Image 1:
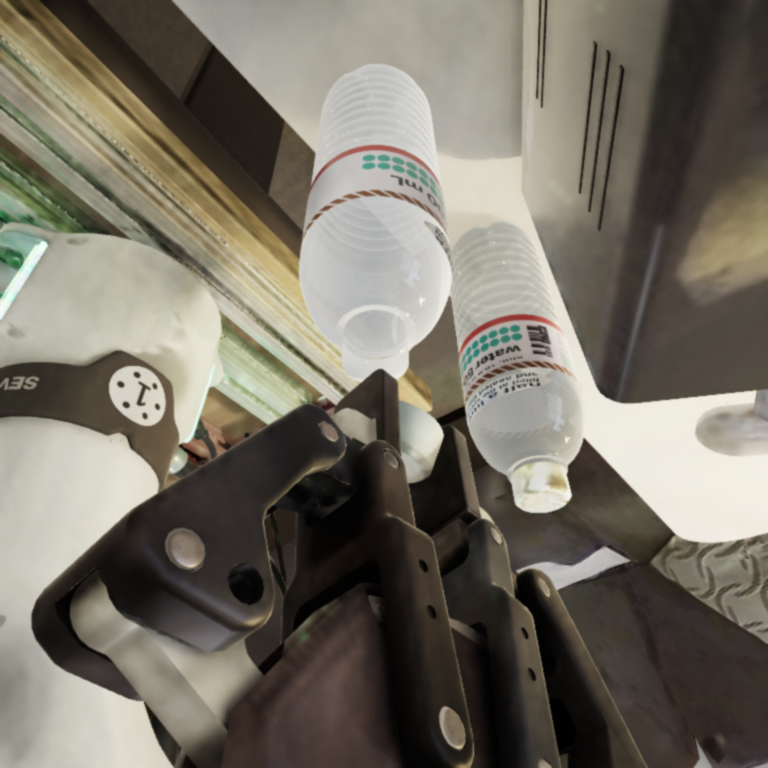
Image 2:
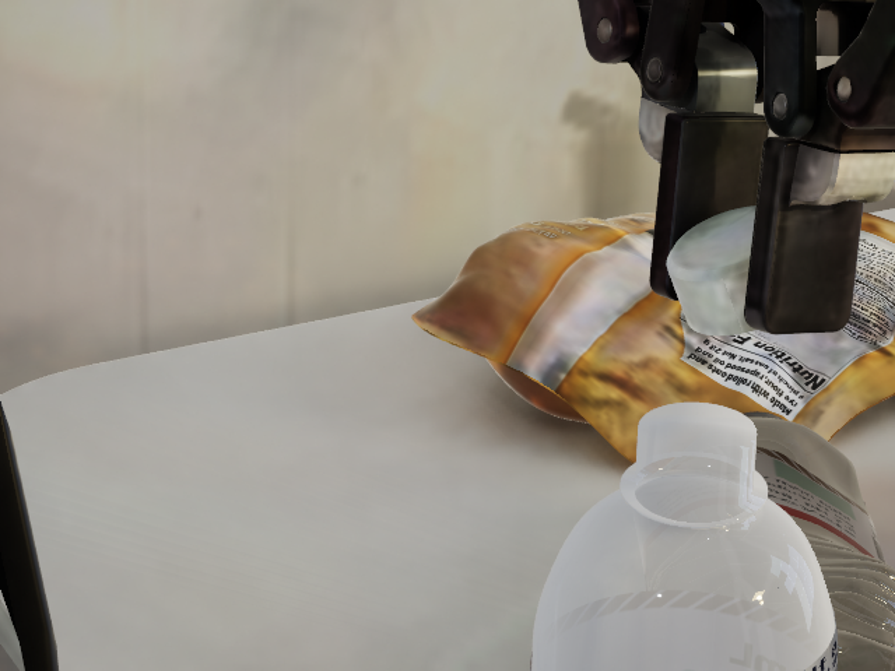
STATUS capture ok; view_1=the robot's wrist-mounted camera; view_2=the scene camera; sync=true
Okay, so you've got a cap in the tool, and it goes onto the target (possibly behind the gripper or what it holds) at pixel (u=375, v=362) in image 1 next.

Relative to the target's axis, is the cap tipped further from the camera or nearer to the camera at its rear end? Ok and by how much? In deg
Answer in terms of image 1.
Further, 5°
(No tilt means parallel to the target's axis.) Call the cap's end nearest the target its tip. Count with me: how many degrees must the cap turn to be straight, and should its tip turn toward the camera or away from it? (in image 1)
5 degrees, away from the camera.
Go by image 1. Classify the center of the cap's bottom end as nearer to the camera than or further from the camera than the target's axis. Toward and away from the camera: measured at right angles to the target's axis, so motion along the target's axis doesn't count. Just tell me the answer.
Nearer
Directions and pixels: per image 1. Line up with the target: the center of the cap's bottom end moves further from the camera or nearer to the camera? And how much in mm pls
Further, 2.8 mm
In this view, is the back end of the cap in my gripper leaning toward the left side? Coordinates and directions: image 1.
Yes
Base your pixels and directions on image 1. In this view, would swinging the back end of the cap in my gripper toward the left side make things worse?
Yes
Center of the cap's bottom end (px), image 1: (402,424)
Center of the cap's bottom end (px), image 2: (751,298)
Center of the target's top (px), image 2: (697,429)
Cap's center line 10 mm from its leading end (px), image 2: (735,255)
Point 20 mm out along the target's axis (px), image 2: (703,341)
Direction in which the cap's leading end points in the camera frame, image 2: [0.34, 0.84, 0.43]
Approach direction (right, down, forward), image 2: [-0.02, 0.89, 0.45]
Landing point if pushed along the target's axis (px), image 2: (742,428)
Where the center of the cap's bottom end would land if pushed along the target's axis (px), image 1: (399,357)
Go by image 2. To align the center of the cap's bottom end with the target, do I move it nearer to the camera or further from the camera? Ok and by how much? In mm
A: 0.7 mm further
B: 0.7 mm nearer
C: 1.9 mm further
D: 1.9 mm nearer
D
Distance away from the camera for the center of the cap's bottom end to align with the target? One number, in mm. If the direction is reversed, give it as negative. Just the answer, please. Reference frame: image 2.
-1.9
